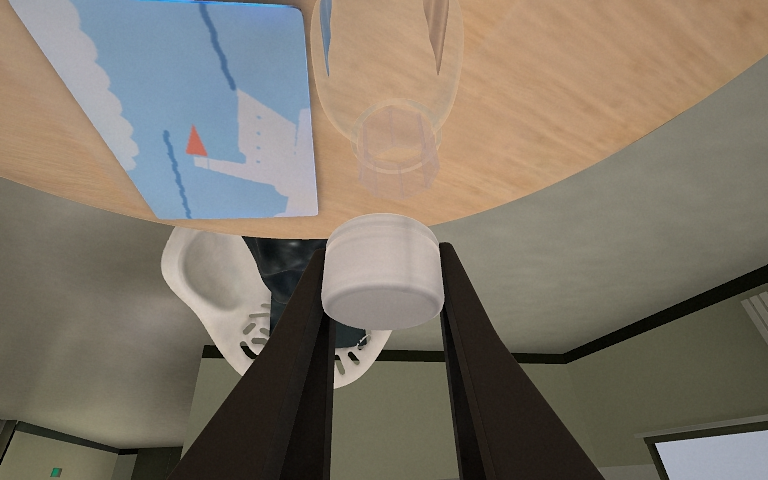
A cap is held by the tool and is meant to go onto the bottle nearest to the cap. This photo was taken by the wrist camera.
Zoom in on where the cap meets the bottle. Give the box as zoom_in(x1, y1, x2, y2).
zoom_in(220, 130, 490, 400)
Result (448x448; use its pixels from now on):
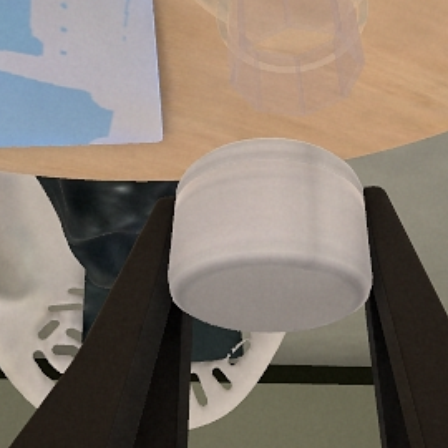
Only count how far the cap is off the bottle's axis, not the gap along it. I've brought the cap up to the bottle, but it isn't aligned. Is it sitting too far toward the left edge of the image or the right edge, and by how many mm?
The left edge, 6.9 mm
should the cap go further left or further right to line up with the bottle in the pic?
further right
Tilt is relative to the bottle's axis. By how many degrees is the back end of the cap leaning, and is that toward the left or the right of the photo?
3°, toward the left.
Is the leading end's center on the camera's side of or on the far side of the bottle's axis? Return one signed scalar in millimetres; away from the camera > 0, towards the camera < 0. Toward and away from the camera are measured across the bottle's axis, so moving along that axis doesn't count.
+1.1
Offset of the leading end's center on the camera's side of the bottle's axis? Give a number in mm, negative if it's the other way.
-1.1
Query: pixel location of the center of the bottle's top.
(296, 73)
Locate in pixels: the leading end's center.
(269, 186)
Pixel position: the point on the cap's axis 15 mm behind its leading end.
(269, 263)
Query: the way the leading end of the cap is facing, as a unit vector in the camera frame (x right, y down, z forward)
[0.00, -0.84, 0.55]
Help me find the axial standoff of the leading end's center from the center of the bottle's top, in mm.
25.2
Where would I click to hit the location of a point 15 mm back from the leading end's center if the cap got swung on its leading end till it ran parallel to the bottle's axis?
(275, 263)
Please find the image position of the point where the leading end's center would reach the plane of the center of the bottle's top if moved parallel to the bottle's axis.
(262, 80)
